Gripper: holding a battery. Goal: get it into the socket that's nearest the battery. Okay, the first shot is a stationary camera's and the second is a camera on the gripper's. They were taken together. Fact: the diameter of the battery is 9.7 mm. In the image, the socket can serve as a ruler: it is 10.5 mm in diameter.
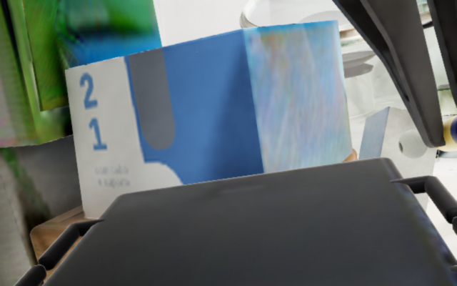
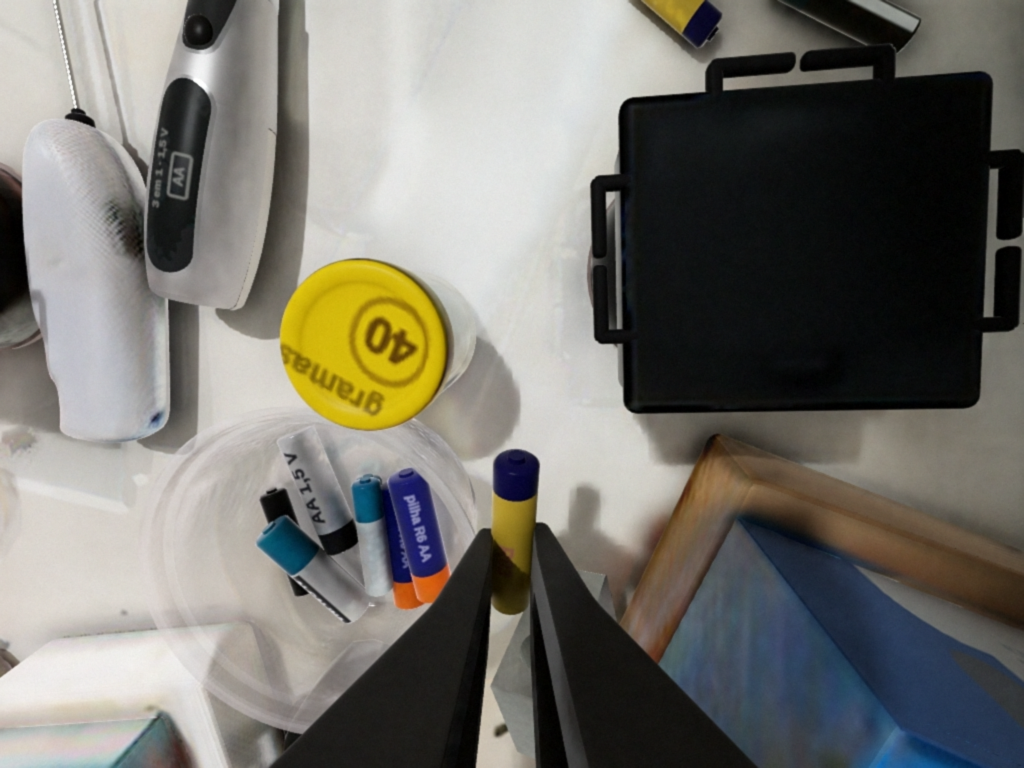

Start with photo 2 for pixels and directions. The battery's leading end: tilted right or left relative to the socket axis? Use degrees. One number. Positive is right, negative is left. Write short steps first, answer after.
Leading end at (510, 599)
30 mm back along its center line: (514, 501)
If it were straight, that would be at (477, 504)
The difference has a component of 35.7 px right
At about 4.66 px/mm, that's 35.7 / 4.66 = 7.7 mm
Its back end leans asin(7.7 / 30) = 15° that way, so its leading end points left
So: -15
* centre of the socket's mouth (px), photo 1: (413, 144)
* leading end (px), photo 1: (446, 136)
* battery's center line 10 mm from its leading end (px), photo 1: (452, 134)
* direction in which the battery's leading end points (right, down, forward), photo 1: [0.28, 0.03, 0.96]
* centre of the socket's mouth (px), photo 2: (539, 649)
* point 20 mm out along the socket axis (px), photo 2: (522, 597)
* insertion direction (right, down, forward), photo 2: [0.23, 0.88, 0.42]
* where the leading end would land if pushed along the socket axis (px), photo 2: (528, 651)
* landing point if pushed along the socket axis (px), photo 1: (421, 142)
